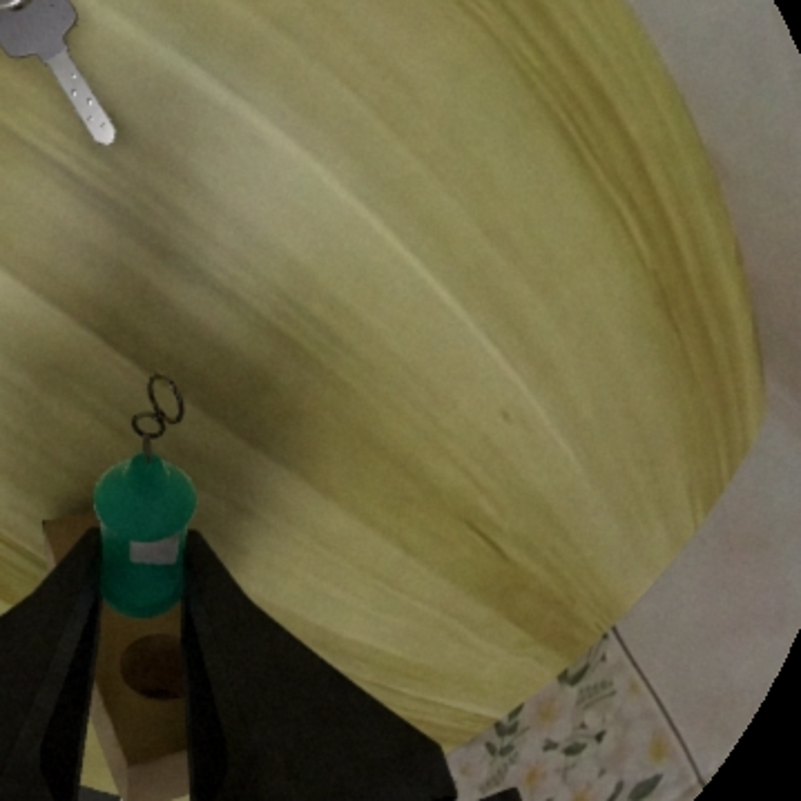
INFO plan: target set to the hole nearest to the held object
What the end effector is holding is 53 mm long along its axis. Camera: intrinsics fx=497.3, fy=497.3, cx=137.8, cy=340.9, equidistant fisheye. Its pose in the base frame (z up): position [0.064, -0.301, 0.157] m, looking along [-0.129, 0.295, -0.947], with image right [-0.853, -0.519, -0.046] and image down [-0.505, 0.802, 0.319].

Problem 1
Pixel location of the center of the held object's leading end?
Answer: [142, 581]
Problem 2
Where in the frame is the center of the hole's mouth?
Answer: [163, 666]
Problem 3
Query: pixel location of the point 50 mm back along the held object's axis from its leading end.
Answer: [148, 414]
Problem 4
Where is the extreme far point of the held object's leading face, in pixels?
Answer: [145, 546]
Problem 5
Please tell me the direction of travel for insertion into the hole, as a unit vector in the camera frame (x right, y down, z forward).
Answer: [-0.03, 0.95, 0.32]
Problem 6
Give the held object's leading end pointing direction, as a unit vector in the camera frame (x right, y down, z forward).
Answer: [-0.01, 0.83, 0.55]
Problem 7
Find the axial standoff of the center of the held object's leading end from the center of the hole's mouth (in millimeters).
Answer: 35 mm
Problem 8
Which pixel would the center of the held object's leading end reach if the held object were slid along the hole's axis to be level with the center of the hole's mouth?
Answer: [137, 666]
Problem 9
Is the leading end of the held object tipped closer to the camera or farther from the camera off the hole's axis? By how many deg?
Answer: Farther, 15°
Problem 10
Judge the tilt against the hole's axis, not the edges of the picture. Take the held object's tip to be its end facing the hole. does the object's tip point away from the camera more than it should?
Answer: yes
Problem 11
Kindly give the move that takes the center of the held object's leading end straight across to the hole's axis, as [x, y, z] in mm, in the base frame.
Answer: [-5.8, -3.3, -0.6]
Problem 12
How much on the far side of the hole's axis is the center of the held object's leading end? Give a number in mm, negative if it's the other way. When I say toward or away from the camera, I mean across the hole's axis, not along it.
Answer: -1
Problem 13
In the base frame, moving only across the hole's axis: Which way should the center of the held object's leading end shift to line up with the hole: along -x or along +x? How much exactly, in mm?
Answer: -x, 6 mm
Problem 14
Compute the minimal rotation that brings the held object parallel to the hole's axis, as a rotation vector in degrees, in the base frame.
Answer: [13, 7, 0]
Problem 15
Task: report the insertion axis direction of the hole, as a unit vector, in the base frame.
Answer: [-0.50, 0.87, 0.00]
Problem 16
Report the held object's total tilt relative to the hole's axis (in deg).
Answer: 15°
